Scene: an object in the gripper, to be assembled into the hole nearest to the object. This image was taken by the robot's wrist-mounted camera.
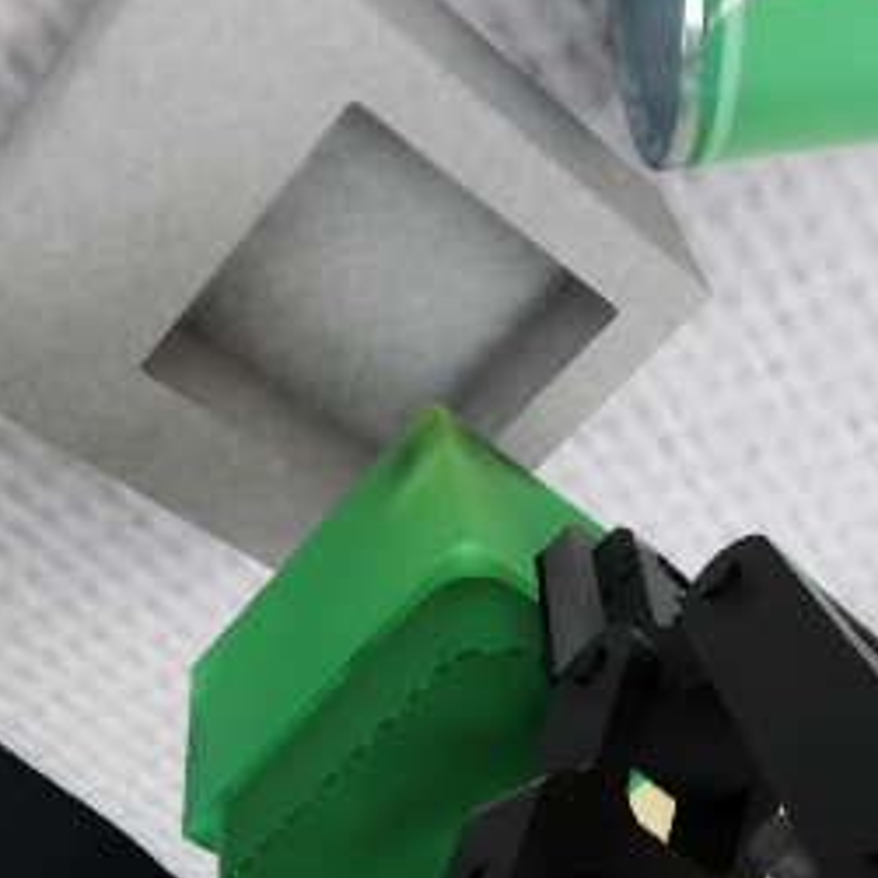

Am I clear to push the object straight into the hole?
No. Swing the object's tail end 6° away from the camera, pivoting on its leading end. Shift the object 4.3 mm left and 26.1 mm towards the camera. Then push it straight in.

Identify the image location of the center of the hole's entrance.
(380, 340)

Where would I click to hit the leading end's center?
(451, 638)

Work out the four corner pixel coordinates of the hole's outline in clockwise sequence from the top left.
(352, 97), (621, 311), (402, 533), (137, 368)

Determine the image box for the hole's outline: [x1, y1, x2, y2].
[137, 97, 621, 533]

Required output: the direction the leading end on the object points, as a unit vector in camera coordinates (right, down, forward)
[-0.11, -0.57, 0.82]

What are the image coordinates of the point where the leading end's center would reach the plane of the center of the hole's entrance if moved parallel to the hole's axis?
(421, 454)
